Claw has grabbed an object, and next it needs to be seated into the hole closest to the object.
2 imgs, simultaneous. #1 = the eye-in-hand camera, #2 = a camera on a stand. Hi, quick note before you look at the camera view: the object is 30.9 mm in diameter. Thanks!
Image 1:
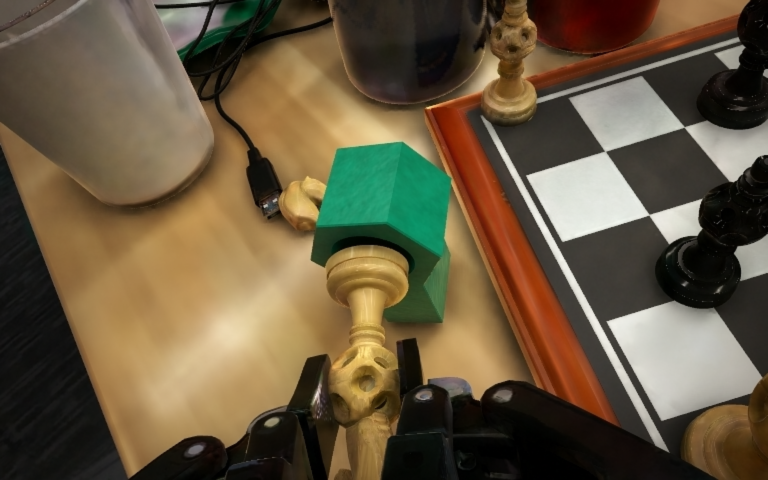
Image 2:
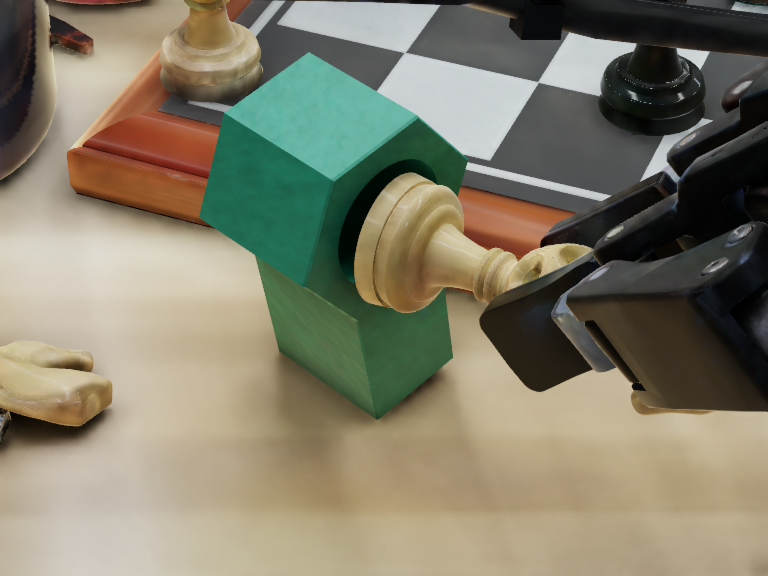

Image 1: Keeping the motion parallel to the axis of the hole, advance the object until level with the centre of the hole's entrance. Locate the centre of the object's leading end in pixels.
[368, 261]
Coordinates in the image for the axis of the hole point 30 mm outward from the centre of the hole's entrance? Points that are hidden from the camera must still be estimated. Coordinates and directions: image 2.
[484, 282]
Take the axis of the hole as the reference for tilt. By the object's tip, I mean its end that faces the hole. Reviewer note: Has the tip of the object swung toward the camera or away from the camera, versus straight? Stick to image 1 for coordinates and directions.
The tip has swung 6° away from the camera.
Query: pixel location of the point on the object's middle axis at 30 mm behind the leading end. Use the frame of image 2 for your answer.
[507, 280]
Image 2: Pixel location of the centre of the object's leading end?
[393, 238]
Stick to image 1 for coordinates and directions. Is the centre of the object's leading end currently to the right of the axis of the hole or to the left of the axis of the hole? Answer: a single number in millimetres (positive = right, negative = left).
-1
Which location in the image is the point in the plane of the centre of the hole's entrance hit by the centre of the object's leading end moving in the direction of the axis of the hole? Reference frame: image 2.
[382, 231]
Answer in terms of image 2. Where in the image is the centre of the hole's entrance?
[388, 222]
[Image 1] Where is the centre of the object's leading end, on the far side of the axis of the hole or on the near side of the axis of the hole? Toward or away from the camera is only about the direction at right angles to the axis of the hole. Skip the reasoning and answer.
Far side
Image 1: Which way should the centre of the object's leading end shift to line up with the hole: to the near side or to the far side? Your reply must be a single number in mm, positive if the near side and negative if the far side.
2
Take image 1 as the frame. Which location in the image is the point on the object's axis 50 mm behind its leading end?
[369, 402]
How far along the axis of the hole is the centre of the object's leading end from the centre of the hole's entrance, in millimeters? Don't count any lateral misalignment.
3 mm
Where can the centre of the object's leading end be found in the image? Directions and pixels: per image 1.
[367, 268]
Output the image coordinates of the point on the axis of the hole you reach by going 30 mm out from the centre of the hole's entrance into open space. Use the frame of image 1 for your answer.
[357, 335]
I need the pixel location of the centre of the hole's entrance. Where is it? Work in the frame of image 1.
[372, 259]
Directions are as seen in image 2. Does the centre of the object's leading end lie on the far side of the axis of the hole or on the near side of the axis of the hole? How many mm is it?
0 mm
